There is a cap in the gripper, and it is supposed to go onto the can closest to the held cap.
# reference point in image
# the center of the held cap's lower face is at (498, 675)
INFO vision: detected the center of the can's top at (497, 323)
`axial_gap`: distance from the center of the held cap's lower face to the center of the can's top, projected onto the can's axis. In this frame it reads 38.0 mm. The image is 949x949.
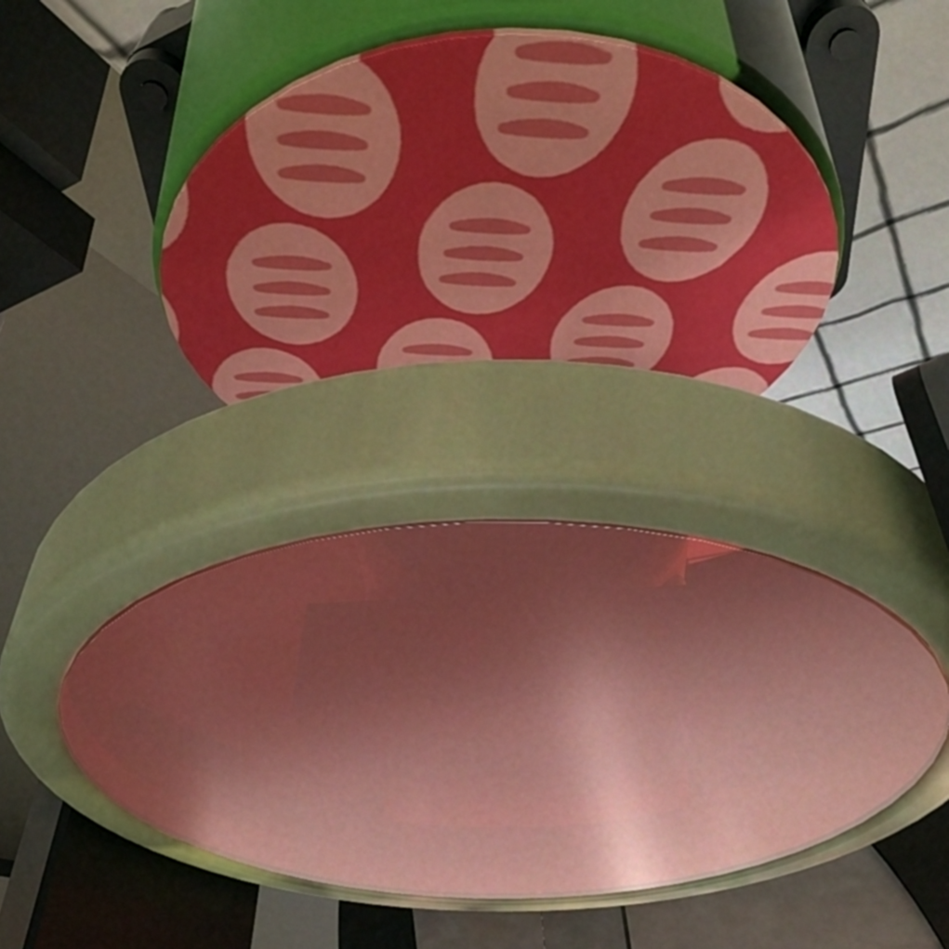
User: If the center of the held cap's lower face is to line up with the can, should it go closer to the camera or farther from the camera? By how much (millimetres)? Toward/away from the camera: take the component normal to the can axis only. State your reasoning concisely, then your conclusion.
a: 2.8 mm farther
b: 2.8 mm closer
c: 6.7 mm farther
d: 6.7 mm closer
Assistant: Leading end at (498, 675), can at (497, 323)
Gap along the axis ≈ 38.0 mm
Pushed straight on, it lands at (487, 305)
Its miss has a component of 18.2 px closer to the camera
Scale that way ≈ 6.51 px/mm
Offset = 18.2 / 6.51 = 2.8 mm
Answer: a
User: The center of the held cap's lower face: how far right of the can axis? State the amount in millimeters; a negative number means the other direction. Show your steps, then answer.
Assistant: Leading end at (498, 675), can at (497, 323)
Gap along the axis ≈ 38.0 mm
Pushed straight on, it lands at (487, 305)
Its miss has a component of 9.5 px left
Scale that way ≈ 10.04 px/mm
Offset = 9.5 / 10.04 = 0.9 mm
Answer: -0.9
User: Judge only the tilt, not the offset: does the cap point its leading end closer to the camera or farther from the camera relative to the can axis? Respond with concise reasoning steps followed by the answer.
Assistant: If it were straight, the cap would be seen about 70° from end-on
It's seen about 62° from end-on
Its tail end leans 70 - 62 = 8° closer to the camera, so its leading end points farther from the camera
Answer: farther
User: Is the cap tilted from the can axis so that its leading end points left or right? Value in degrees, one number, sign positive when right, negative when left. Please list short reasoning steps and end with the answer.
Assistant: Leading end at (498, 675)
10 mm back along its center line: (498, 798)
If it were straight, that would be at (502, 804)
The difference has a component of 3.1 px left
At about 13.57 px/mm, that's 3.1 / 13.57 = 0.2 mm
Its tail end leans asin(0.2 / 10) = 1° that way, so its leading end points right
Answer: 1
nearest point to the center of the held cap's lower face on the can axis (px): (510, 686)
